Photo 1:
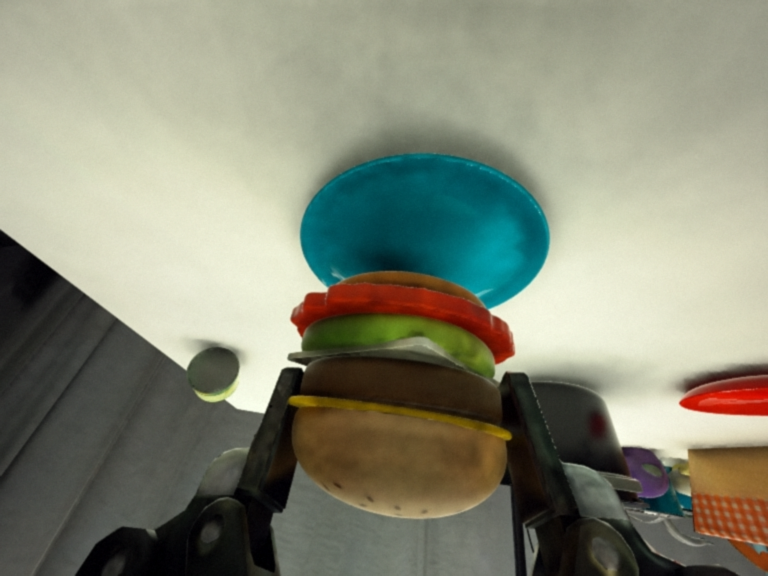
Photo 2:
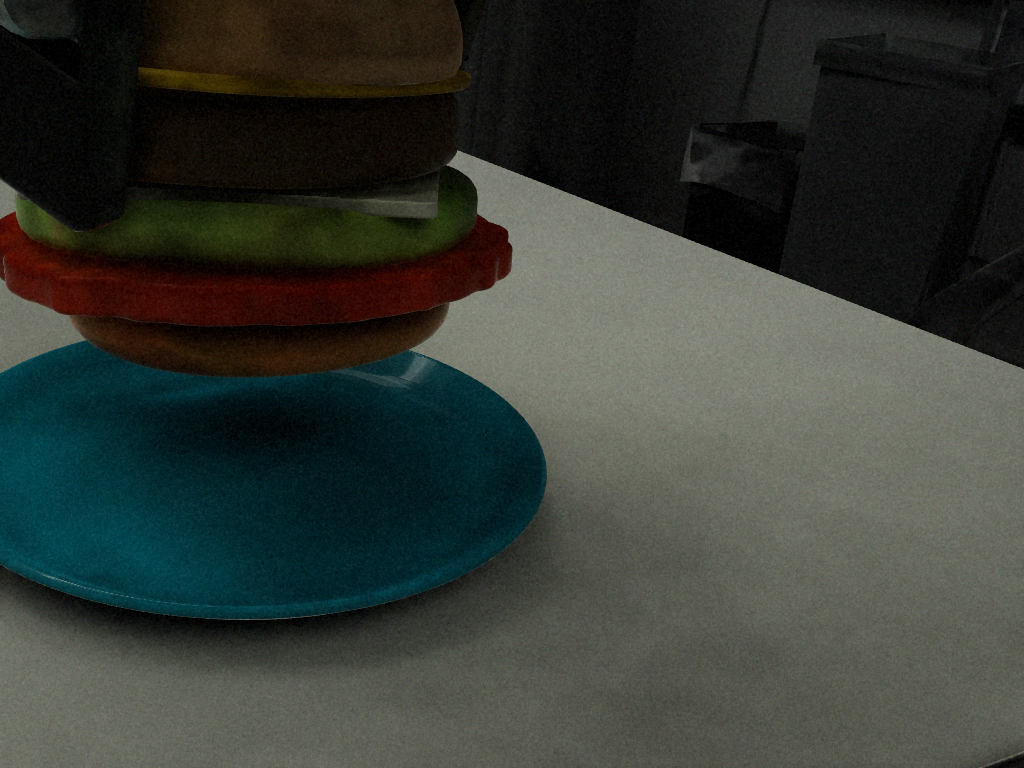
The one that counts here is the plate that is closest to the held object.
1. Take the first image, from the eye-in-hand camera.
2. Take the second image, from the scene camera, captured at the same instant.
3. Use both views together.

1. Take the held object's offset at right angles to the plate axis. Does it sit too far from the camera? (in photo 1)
Yes.
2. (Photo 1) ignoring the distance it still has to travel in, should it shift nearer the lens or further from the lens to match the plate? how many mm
nearer the lens, 4.2 mm
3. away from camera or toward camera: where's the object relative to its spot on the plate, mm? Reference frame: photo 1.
away from camera, 4.2 mm
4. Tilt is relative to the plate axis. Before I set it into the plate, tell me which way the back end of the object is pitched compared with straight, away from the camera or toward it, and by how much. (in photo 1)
Away from the camera by 5.6°
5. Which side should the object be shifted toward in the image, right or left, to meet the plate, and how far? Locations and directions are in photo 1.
Right, 4.6 mm
